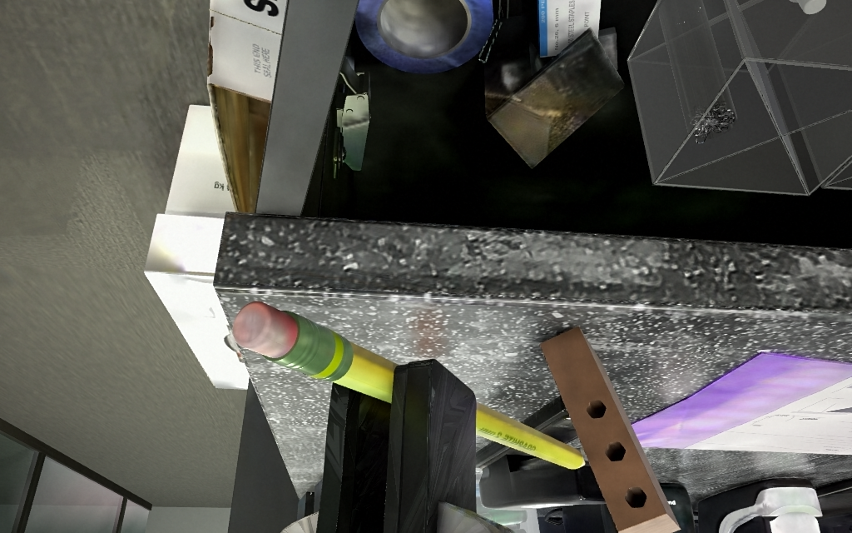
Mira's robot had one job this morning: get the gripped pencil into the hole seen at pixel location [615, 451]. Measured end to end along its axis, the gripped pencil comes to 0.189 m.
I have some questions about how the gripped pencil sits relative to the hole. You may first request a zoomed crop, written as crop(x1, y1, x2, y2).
crop(540, 410, 660, 530)
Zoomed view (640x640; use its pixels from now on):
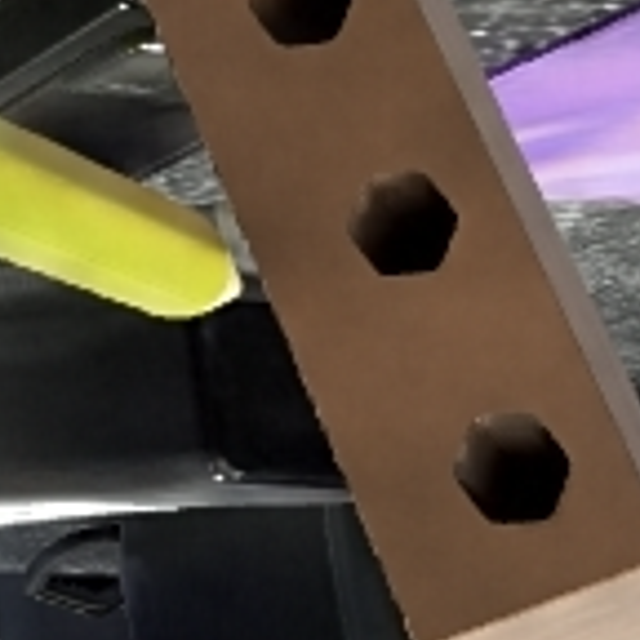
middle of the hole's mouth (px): [401, 223]
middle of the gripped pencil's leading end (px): [240, 289]
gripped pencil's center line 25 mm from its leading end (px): [145, 249]
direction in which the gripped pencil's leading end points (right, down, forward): [0.45, 0.36, 0.82]
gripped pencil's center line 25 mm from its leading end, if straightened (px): [157, 216]
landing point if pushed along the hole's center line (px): [272, 317]

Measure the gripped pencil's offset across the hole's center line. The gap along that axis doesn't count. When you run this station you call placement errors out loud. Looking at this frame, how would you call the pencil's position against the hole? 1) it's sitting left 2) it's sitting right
1

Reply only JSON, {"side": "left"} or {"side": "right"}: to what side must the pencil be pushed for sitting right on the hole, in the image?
{"side": "right"}

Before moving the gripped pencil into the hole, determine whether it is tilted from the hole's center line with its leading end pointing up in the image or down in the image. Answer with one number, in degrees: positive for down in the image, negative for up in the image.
-4.6

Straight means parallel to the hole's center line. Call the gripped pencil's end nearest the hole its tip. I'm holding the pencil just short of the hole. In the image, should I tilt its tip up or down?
Down

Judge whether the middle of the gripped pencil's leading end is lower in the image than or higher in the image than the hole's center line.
lower

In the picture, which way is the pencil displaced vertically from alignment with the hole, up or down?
Down
